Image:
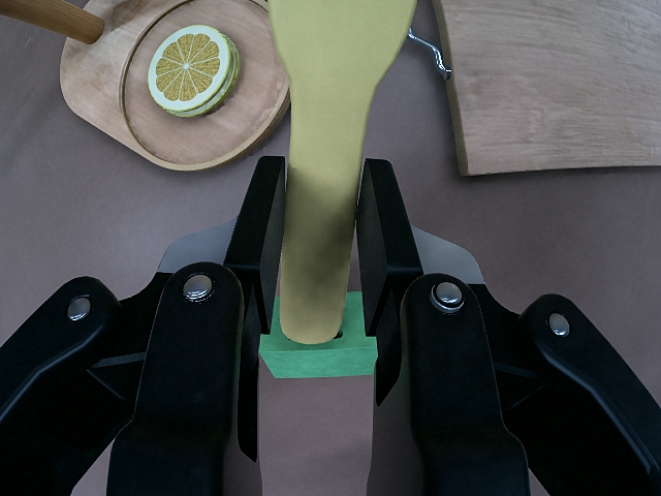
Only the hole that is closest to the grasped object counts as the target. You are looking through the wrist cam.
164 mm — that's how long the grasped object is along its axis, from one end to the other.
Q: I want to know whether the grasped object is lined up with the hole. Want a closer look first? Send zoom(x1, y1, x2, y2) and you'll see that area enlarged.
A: zoom(210, 160, 410, 360)
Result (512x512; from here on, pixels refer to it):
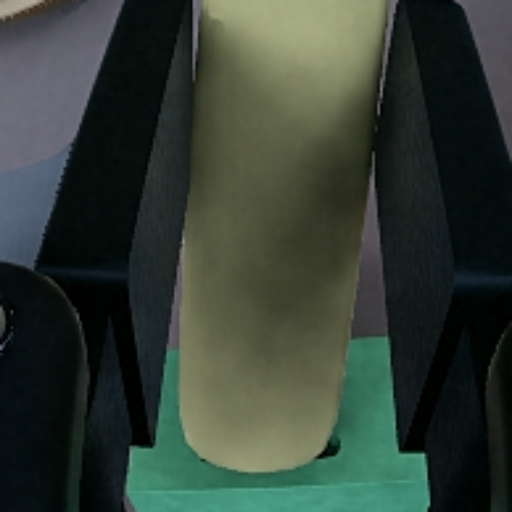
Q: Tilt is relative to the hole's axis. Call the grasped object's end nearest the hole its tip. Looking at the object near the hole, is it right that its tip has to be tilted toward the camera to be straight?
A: Yes
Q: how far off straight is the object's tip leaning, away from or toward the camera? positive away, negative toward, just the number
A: +4°
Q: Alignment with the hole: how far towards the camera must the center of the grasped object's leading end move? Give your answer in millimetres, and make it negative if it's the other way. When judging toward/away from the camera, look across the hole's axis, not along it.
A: -4
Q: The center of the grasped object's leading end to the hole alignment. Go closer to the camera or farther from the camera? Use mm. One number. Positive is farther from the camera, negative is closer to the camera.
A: 4
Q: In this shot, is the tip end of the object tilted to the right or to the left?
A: It's tilted to the left.
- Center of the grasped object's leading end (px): [253, 466]
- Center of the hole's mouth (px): [268, 449]
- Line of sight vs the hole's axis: 31°
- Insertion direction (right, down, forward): [0.10, 0.71, 0.70]
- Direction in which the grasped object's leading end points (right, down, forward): [-0.10, 0.70, 0.71]
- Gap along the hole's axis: 3 mm
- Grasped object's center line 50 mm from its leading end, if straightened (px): [194, 268]
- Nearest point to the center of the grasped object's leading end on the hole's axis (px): [266, 442]
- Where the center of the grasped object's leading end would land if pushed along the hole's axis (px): [256, 473]
